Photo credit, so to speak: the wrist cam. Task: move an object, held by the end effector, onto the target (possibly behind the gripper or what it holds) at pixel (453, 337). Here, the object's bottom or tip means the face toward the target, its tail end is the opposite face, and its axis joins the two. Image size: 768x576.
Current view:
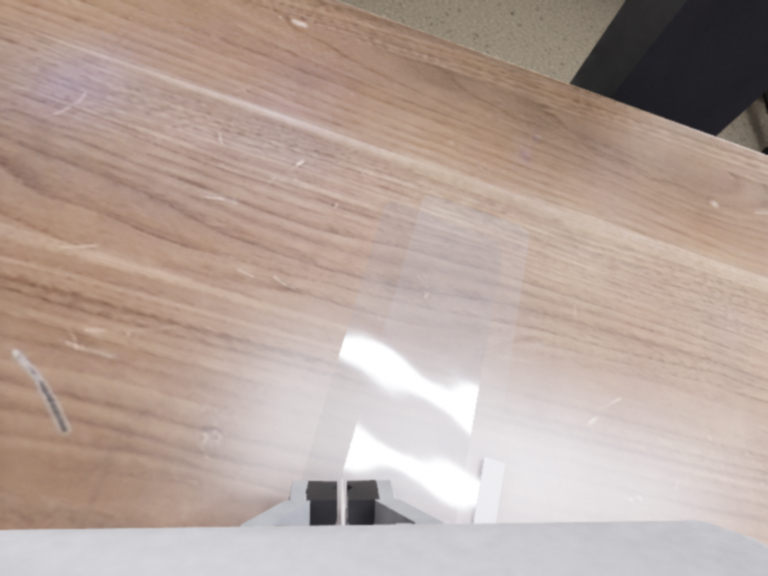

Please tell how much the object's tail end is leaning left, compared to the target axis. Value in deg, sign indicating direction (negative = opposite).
-5
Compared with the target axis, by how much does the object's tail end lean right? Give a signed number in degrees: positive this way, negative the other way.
5
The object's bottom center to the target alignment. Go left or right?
Right
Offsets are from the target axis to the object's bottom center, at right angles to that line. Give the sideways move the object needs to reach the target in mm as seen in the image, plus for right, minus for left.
+25.0 mm
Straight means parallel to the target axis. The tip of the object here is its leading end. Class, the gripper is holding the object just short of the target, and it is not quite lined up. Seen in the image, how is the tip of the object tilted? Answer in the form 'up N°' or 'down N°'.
up 6°
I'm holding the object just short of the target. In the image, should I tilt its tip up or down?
Down
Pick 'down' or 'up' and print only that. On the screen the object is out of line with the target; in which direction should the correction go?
up
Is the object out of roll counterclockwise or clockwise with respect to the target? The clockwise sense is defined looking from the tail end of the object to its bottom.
Counterclockwise
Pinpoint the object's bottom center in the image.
(409, 376)
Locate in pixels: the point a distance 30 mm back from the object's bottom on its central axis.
(439, 359)
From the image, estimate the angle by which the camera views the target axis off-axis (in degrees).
30°
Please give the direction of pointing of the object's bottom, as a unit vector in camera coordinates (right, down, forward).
[-0.30, 0.35, 0.89]
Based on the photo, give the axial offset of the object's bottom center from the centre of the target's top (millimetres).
13.3 mm
